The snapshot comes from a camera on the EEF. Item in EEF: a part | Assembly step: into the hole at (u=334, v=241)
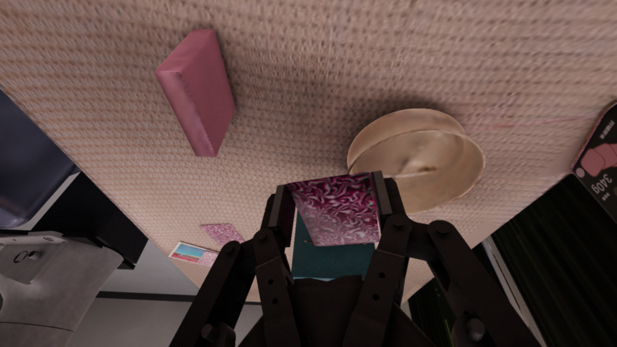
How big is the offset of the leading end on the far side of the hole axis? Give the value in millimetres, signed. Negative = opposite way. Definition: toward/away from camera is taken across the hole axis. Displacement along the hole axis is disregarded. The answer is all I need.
-19.4
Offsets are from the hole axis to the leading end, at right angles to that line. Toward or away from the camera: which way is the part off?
Toward the camera
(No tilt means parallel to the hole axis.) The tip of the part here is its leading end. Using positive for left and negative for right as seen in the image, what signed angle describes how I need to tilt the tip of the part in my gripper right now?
11°
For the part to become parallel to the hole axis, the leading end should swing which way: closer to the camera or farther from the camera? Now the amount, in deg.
farther, 3°
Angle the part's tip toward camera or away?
away
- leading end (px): (346, 244)
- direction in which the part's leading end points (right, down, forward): [0.25, 0.69, 0.68]
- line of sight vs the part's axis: 29°
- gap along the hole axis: 39.0 mm
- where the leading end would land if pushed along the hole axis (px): (344, 261)
